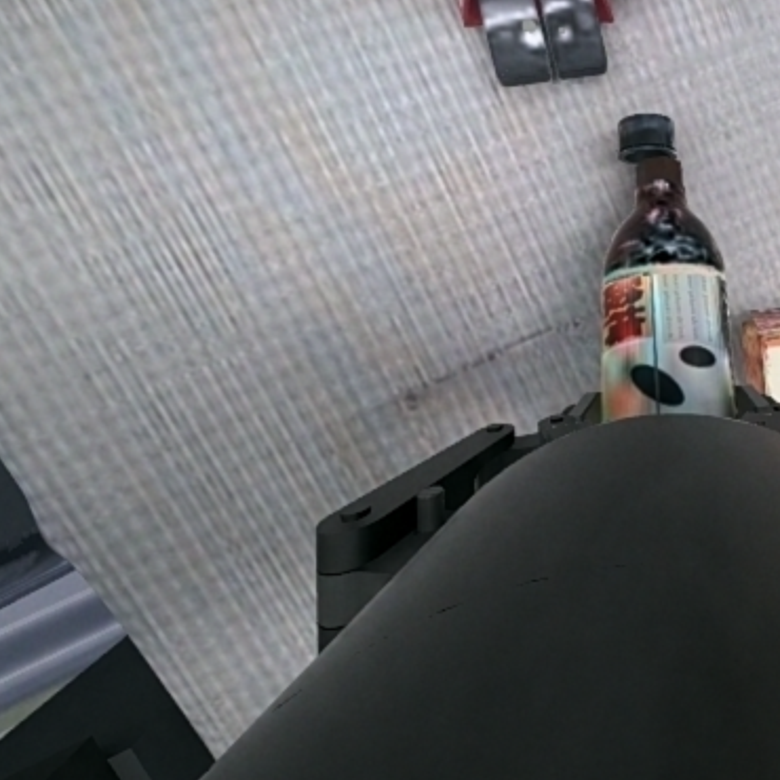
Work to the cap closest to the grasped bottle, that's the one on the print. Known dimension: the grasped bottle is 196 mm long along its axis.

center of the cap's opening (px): [647, 157]
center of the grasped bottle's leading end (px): [659, 168]
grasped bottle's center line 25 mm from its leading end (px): [661, 213]
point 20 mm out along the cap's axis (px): [649, 196]
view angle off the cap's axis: 75°
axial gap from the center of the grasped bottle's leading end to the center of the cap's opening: 5.7 mm
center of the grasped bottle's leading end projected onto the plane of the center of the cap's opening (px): [659, 157]

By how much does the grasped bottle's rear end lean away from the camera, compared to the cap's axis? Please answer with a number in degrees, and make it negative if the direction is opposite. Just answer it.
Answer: -15

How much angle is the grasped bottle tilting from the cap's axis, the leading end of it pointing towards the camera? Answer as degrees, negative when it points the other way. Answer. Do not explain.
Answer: -15

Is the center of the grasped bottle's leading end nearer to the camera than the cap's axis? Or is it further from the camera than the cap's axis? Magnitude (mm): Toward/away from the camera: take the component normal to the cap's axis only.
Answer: Can't tell exactly from this view: probably between 5.0 mm nearer and 12.0 mm further. I'd look again from closer, or from another side.
